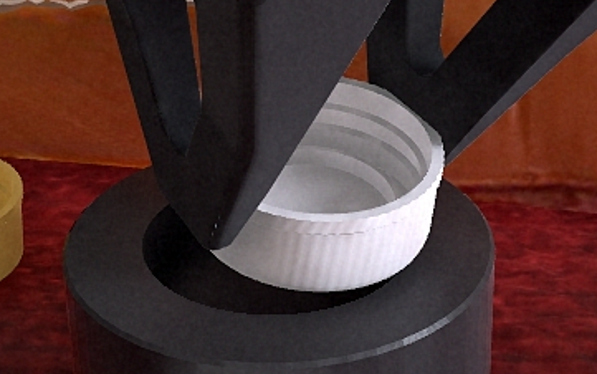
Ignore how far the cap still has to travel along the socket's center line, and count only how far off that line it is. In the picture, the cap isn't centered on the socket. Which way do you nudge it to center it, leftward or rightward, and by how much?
Leftward, 4.8 mm

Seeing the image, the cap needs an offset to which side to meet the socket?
The left

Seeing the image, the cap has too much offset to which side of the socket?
The right

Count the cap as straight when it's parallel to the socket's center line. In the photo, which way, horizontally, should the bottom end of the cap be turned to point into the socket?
Right

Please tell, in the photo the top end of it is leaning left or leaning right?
right

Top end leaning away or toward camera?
toward

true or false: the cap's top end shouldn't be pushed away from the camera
false
